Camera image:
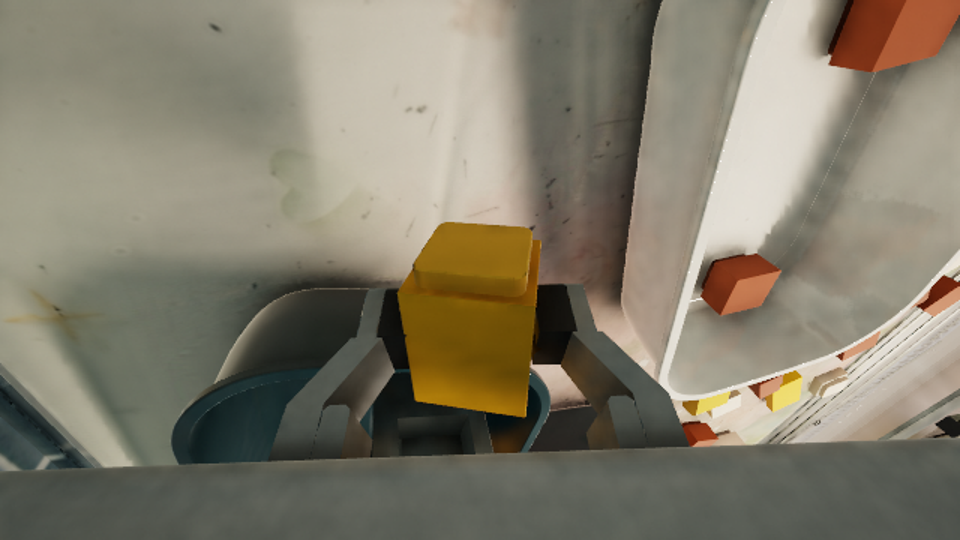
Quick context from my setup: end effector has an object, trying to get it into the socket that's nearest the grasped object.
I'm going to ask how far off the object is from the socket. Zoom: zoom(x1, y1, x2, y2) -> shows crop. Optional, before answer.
zoom(230, 100, 670, 540)
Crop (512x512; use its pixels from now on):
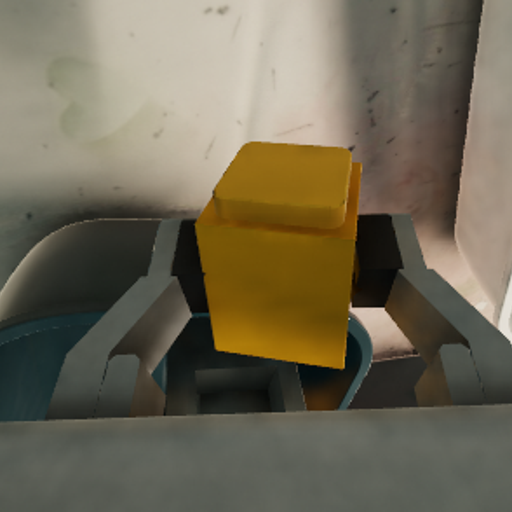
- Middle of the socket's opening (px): (242,408)
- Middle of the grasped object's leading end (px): (289,310)
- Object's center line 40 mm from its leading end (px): (287,182)
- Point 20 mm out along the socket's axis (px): (252,378)
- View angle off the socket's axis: 29°
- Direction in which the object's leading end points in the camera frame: [0.01, 0.85, 0.53]
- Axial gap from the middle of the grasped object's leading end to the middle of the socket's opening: 64.3 mm
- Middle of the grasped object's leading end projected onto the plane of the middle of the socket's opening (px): (247,426)

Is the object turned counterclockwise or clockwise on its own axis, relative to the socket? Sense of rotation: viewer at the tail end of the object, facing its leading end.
Clockwise

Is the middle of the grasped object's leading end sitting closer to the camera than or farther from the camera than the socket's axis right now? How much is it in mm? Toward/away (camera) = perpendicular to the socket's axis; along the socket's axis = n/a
Closer, 5.4 mm

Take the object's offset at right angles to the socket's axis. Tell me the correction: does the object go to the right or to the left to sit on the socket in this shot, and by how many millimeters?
To the left, 4.1 millimeters

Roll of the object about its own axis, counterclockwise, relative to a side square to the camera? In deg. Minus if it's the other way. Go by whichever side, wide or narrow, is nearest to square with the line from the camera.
-11

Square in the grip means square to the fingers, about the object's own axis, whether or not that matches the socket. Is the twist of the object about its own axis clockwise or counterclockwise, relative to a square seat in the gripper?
Clockwise

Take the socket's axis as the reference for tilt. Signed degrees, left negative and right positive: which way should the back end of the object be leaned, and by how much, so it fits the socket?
+15°

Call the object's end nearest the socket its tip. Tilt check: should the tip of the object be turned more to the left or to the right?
left
